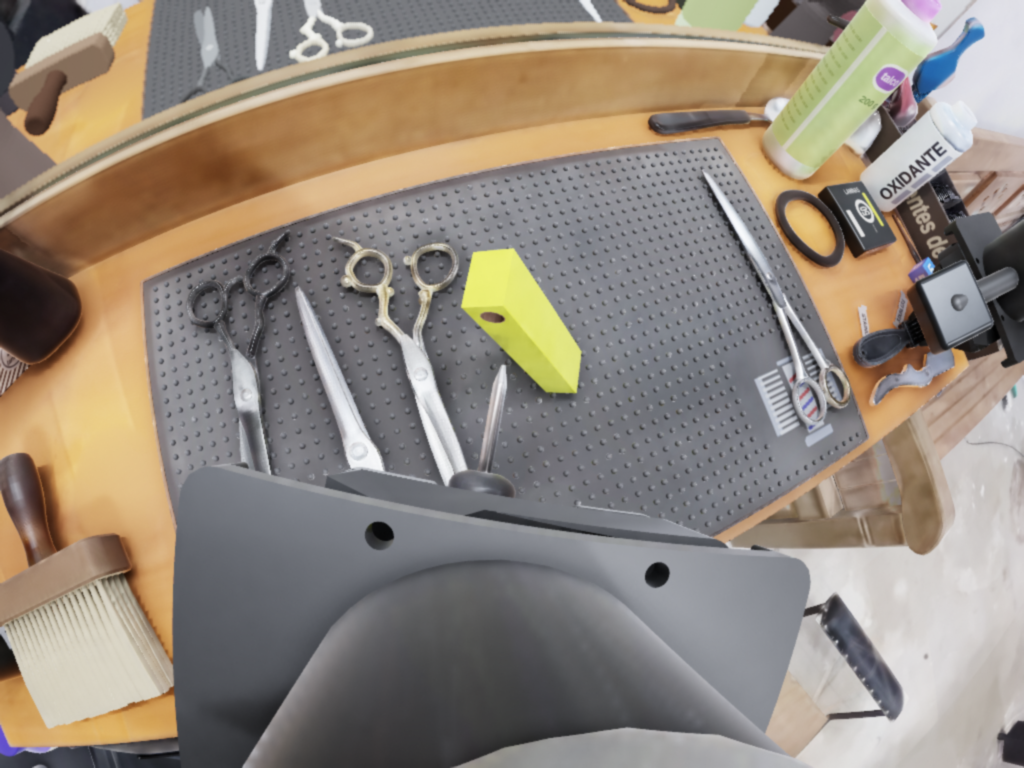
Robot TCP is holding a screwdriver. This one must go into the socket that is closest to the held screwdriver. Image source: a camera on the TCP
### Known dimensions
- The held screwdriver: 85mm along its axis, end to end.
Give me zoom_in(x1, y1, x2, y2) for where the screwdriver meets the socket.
zoom_in(370, 270, 590, 490)
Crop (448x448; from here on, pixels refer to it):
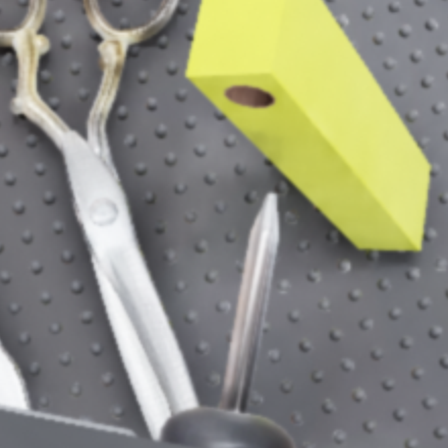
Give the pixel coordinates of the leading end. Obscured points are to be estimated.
(271, 193)
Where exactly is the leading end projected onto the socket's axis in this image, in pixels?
(233, 186)
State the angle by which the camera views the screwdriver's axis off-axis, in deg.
78 degrees
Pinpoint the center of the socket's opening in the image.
(249, 96)
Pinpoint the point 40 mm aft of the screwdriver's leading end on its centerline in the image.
(230, 428)
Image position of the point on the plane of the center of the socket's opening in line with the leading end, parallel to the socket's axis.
(287, 104)
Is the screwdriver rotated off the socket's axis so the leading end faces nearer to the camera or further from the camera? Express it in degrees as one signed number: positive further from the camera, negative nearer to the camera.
-7
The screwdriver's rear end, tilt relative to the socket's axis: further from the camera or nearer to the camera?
further
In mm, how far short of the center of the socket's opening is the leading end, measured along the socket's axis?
16.8 mm
